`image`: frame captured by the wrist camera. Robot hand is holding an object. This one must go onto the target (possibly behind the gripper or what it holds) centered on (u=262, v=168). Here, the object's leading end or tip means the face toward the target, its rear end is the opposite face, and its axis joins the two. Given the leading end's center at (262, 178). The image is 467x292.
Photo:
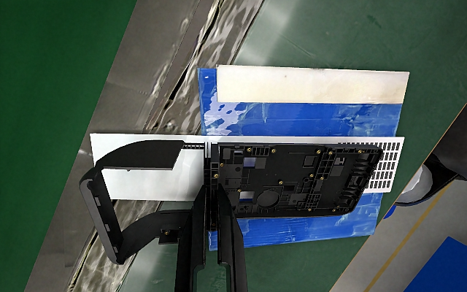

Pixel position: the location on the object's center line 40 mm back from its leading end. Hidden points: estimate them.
(276, 213)
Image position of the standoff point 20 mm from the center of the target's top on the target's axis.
(269, 176)
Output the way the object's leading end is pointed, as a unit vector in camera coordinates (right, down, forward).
[-0.11, -0.45, 0.89]
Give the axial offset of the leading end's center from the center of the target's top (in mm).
19.3 mm
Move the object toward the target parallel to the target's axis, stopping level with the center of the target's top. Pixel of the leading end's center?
(256, 171)
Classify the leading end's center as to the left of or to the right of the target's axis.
left
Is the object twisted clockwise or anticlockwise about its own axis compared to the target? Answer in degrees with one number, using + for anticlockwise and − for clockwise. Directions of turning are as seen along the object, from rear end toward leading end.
0
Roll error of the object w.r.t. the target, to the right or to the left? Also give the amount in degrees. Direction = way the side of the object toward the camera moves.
0°
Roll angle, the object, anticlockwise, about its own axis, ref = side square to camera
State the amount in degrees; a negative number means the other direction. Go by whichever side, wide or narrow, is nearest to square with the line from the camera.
-26
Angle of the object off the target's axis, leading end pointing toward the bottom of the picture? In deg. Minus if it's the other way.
-14
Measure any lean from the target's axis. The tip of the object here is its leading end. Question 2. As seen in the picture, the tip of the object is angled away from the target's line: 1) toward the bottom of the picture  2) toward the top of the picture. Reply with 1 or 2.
2
